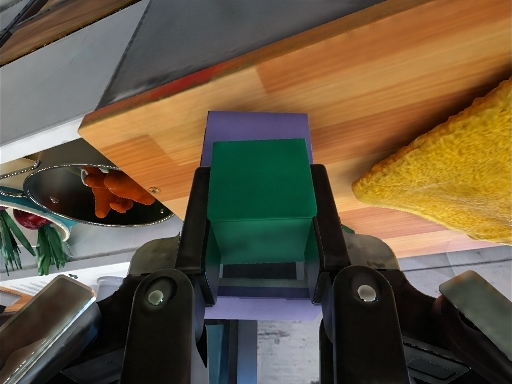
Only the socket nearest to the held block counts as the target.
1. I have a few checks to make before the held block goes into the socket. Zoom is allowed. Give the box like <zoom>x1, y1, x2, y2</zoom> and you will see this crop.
<zoom>150, 140, 330, 320</zoom>
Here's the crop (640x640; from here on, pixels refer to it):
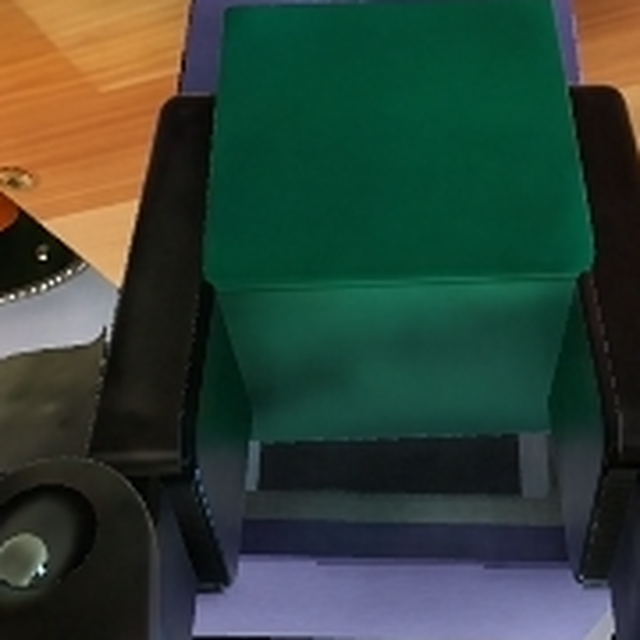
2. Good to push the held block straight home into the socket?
No. Tilt the held block's tail end 3° to the right, pivoting on its leading end. Turn it 2° clockwise, as seen from its tail end. Shift the held block 3.3 mm nearer to the camera. Then push it straight in.
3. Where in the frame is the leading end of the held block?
(398, 304)
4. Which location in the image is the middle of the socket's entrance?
(396, 351)
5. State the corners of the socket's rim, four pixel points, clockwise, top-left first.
(262, 226), (530, 233), (550, 496), (239, 490)
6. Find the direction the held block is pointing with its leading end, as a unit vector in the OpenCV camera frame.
[0.03, 0.58, 0.81]
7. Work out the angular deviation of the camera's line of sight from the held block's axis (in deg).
29
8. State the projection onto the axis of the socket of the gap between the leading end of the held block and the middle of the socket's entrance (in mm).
4.2
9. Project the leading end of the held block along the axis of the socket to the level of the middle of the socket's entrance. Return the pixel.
(397, 323)
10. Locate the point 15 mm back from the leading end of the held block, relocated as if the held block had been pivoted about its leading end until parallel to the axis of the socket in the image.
(405, 226)
